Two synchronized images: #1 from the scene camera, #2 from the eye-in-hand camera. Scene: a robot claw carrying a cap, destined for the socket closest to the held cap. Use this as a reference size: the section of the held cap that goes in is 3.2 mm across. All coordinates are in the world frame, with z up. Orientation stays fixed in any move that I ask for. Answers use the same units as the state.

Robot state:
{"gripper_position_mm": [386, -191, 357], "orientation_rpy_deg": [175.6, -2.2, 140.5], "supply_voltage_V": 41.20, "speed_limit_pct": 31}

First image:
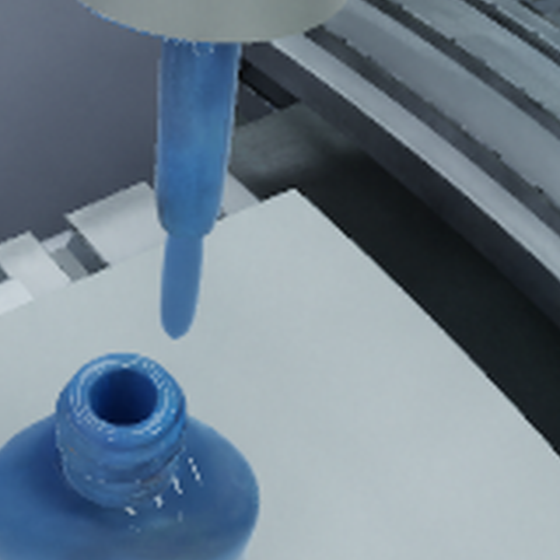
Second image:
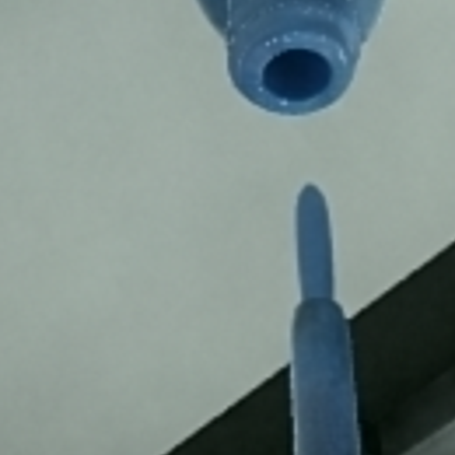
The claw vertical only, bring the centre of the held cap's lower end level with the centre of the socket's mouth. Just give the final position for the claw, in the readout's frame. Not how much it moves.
[386, -191, 347]
